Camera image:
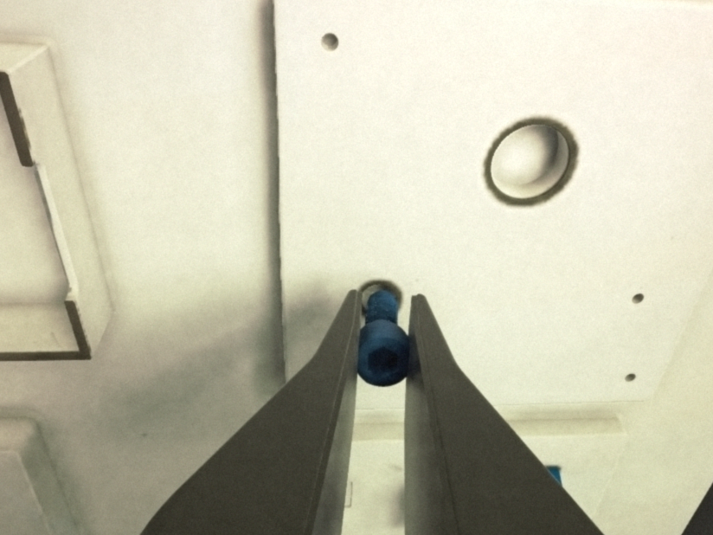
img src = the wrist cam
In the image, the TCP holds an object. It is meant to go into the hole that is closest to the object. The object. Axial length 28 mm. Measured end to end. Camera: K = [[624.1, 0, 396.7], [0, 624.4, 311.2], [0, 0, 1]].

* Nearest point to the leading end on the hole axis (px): (379, 303)
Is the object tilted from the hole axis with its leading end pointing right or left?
Right
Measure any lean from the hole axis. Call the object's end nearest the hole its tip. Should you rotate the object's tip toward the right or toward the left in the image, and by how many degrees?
Toward the left, 4°
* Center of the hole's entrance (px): (378, 300)
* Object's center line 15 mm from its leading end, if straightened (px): (388, 343)
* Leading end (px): (382, 304)
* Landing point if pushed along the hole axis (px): (381, 301)
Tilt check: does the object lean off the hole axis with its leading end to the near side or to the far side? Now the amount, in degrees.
11° to the far side
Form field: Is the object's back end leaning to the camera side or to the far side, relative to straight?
The back end leans 11° to the camera side.
